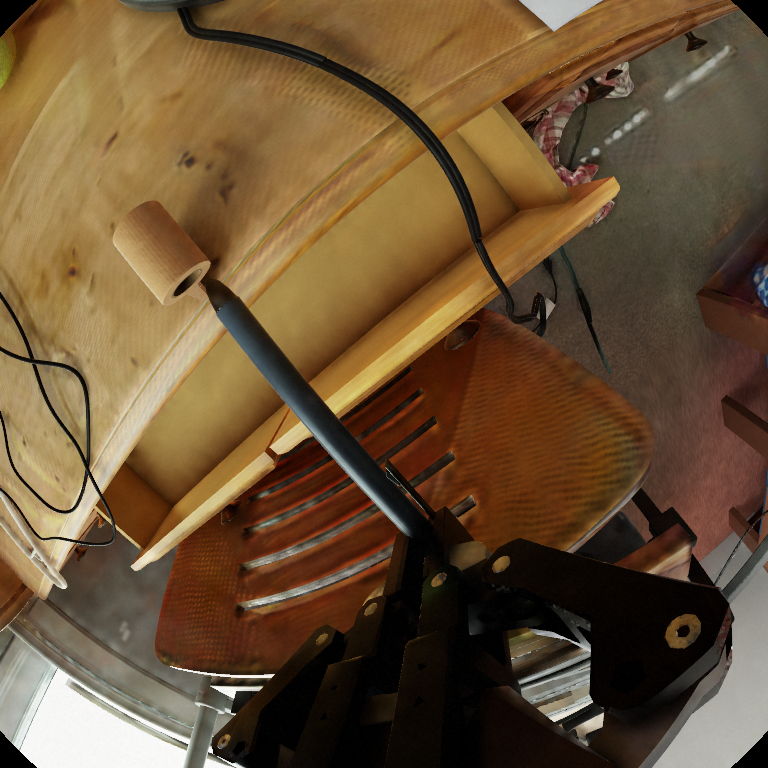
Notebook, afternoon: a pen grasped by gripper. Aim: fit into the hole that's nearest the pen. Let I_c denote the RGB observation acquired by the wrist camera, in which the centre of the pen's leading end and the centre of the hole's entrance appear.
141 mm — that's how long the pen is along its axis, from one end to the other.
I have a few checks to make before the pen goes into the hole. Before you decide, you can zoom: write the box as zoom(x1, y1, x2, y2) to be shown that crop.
zoom(150, 210, 290, 350)
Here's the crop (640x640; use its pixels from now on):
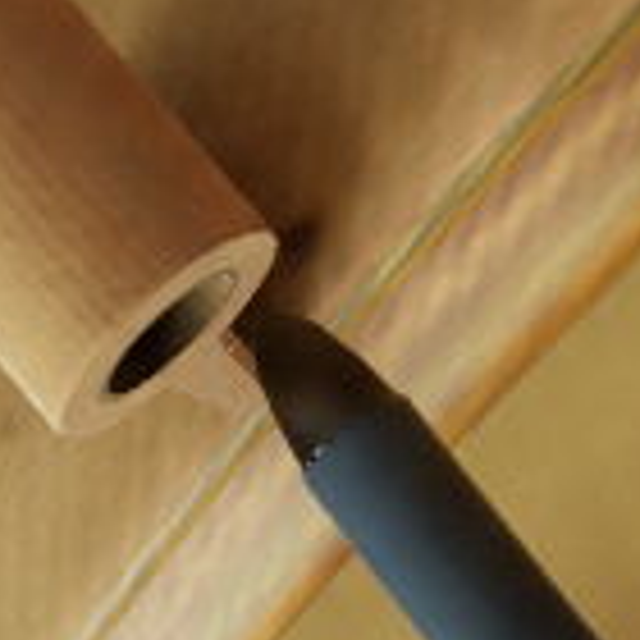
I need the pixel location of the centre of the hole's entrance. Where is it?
[169, 335]
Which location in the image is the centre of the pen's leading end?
[265, 319]
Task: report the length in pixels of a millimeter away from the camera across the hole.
3.7
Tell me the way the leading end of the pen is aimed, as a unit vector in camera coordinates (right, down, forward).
[-0.63, -0.77, -0.14]
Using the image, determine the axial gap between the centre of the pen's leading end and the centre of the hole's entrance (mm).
2.4
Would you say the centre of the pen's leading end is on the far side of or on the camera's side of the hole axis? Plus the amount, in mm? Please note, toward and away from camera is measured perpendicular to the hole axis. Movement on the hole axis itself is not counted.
7.1 mm to the far side
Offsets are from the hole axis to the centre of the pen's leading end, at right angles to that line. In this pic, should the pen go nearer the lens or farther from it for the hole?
Nearer
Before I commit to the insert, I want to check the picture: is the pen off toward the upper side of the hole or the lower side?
It's off toward the upper side in the picture.
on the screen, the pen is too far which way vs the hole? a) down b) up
b
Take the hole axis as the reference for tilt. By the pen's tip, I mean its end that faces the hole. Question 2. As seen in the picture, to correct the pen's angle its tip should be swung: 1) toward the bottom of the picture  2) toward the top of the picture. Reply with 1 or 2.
1
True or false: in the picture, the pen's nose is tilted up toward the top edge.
True
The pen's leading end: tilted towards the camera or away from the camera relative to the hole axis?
Away
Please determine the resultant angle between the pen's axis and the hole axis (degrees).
10
